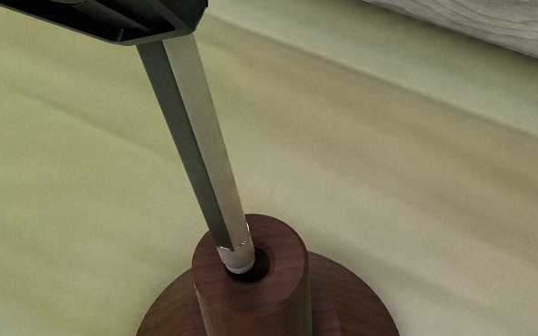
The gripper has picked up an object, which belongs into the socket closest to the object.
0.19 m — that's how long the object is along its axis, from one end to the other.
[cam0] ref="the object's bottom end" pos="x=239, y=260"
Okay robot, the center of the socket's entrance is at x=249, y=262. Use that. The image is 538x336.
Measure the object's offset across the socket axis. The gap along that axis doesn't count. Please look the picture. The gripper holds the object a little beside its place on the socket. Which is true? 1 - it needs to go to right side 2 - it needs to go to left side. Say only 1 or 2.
1
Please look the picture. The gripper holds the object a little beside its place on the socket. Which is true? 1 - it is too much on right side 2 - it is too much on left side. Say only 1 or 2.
2
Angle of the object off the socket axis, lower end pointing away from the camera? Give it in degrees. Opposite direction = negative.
+13
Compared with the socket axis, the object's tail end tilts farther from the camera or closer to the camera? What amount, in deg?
13° closer
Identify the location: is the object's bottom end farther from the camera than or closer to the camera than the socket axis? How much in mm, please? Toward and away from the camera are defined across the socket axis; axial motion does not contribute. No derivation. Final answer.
0.1 mm closer
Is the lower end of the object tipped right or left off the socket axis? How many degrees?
2° right
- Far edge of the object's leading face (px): x=237, y=245
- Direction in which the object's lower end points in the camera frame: [0.12, 0.37, 0.92]
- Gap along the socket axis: 1.6 mm
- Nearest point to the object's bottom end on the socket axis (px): x=249, y=258
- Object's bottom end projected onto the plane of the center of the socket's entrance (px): x=240, y=263
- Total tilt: 13°
